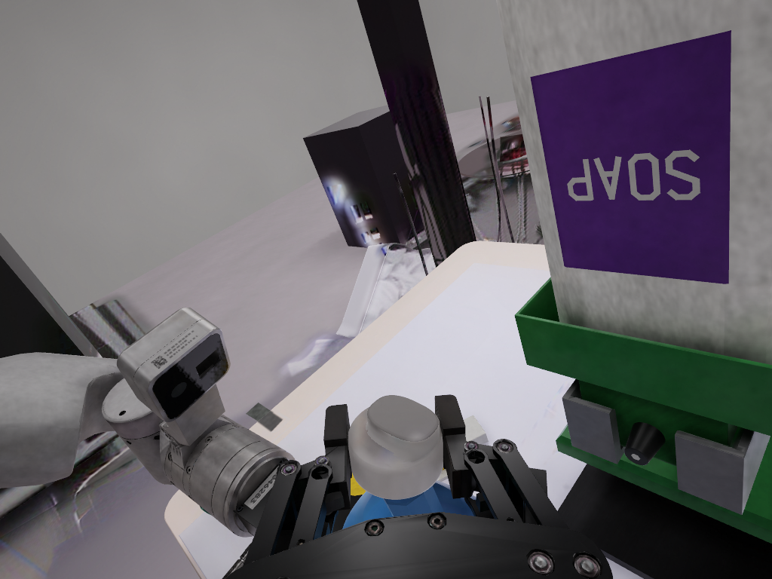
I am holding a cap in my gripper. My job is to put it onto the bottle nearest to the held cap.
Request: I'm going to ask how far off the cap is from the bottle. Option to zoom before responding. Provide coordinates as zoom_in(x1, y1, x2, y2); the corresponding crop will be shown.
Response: zoom_in(350, 380, 500, 530)
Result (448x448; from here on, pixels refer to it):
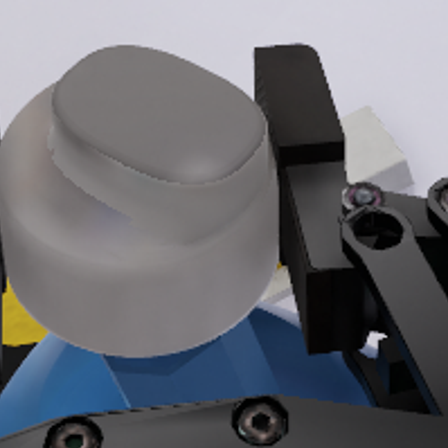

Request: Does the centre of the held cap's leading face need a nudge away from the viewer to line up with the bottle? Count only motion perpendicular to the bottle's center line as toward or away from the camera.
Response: no

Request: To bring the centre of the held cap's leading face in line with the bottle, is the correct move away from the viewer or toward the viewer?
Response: toward
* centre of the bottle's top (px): x=160, y=308
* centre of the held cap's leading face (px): x=141, y=238
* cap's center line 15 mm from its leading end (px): x=133, y=147
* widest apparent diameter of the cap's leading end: 277 px
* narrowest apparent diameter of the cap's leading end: 221 px
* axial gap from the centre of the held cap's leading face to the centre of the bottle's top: 5.1 mm
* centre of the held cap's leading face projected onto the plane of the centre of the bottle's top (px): x=154, y=266
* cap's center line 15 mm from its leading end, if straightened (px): x=100, y=153
